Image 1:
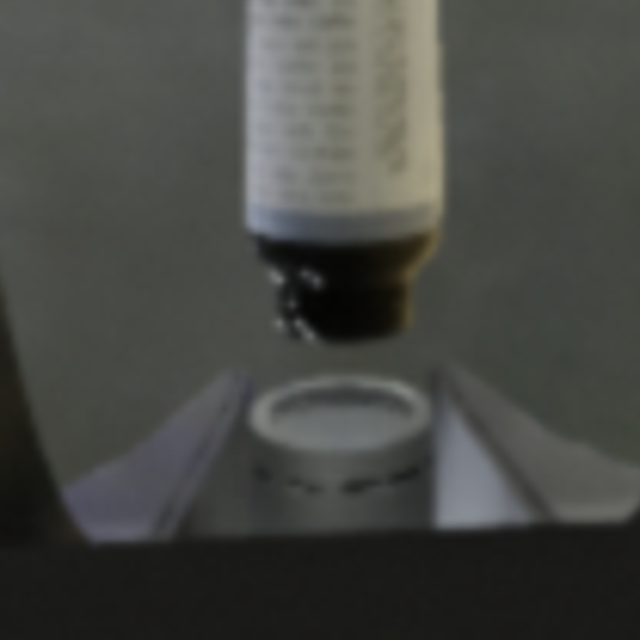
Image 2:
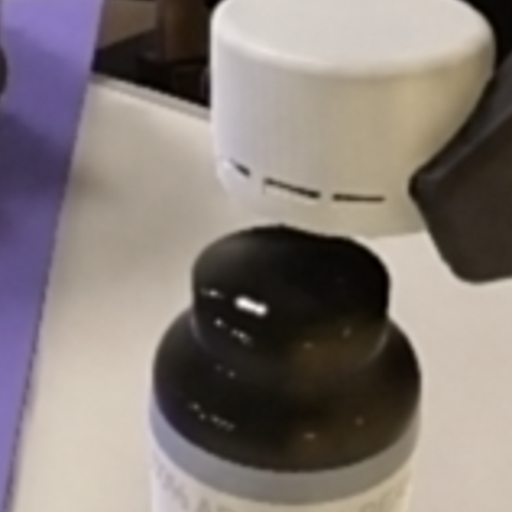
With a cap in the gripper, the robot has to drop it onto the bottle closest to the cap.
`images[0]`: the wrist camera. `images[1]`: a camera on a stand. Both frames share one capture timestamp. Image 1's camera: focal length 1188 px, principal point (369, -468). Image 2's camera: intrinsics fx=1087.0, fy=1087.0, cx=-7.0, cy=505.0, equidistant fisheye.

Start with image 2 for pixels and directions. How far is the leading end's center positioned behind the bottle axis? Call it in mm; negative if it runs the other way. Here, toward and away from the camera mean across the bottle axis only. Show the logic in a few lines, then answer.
Image 2: leading end at (347, 172), bottle at (291, 274)
Image 1: leading end at (341, 410), bottle at (344, 321)
Let g be the gap along the axis, d the offset away from image 2's camera, and s the offset to the right in image 2
s ≈ 4.1 mm
In image 2 it looks 8.5 mm out along the axis: 0.85 g + 0.53 d - 0.01 s = 8.5
In image 1 it looks -0.4 mm across the axis (right is positive): -0.69 d + 0.72 s = -0.4
Solving: g = 7.0 mm, d = 4.9 mm
Answer: 4.9
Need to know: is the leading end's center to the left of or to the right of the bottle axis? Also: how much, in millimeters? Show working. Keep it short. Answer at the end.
Leading end at (347, 172), bottle at (291, 274)
Gap along the axis ≈ 7.0 mm
Pushed straight on, it lands at (343, 247)
Its miss has a component of 50.4 px to the right
Scale that way ≈ 12.2 px/mm
Offset = 50.4 / 12.2 = 4.1 mm
Answer: Right, 4.1 mm
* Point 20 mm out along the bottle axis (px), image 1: (345, 524)
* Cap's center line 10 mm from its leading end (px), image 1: (342, 517)
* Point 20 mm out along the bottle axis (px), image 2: (295, 37)
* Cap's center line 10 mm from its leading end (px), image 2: (351, 55)
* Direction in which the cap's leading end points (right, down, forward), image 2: [0.14, 0.71, 0.69]
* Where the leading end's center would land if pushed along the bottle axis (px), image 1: (341, 338)
